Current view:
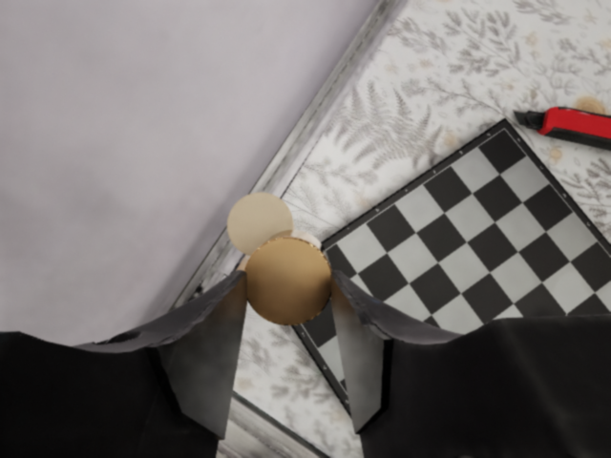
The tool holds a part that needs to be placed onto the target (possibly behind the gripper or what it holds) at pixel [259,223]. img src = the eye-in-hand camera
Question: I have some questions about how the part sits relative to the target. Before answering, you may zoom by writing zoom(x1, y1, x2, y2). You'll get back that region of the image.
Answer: zoom(180, 130, 440, 390)
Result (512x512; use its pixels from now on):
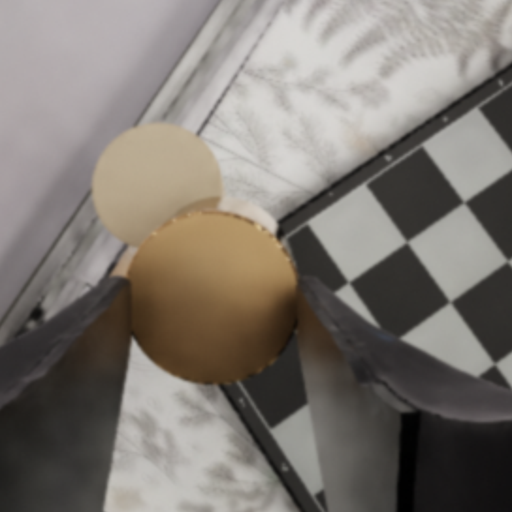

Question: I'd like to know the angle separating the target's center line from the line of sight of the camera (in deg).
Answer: 13

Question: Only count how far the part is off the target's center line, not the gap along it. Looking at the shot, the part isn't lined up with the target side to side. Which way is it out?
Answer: Right

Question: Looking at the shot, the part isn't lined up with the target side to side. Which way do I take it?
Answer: Left

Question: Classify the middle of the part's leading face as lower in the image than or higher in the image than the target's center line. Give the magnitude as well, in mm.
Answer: 27.2 mm lower

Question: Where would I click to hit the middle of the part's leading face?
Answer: (221, 267)

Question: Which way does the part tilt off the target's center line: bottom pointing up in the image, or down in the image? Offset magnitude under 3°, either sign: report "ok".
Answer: up

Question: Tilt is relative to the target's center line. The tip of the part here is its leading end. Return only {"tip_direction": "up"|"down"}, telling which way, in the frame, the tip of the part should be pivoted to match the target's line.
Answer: {"tip_direction": "down"}

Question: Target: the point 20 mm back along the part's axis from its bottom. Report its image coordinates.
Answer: (216, 283)

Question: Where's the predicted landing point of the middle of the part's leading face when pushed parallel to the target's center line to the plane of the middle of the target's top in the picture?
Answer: (223, 268)
